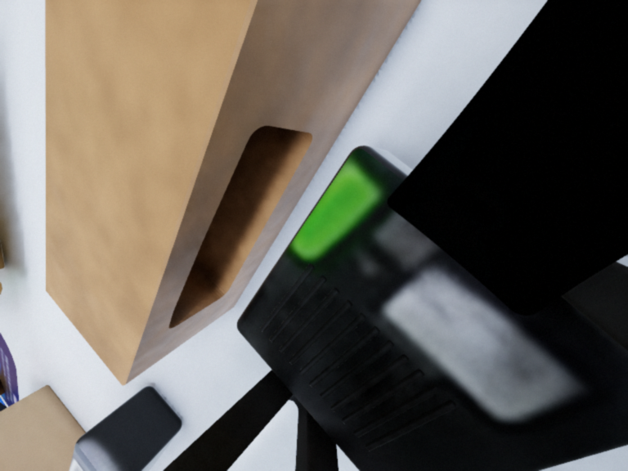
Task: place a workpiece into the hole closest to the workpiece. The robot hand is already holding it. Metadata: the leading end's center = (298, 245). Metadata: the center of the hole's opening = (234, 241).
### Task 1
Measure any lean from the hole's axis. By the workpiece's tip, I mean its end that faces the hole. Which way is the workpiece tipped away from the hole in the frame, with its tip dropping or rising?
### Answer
rising
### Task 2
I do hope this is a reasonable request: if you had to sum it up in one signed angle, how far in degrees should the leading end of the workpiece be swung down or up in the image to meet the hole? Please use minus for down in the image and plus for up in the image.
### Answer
-2°
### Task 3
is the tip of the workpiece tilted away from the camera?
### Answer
yes
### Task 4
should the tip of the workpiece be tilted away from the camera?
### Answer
no
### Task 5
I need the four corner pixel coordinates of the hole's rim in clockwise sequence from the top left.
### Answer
(252, 122), (316, 134), (226, 294), (164, 333)
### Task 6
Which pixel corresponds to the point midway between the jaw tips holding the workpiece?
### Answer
(373, 299)
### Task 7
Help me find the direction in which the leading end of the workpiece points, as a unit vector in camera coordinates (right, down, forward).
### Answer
[-0.71, -0.66, 0.22]
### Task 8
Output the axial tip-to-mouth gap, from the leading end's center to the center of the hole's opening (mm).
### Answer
15.9
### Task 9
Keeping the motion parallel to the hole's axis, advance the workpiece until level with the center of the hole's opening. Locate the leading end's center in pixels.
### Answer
(261, 212)
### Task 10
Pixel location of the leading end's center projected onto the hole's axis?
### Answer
(270, 276)
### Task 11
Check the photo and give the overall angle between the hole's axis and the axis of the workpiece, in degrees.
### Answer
3
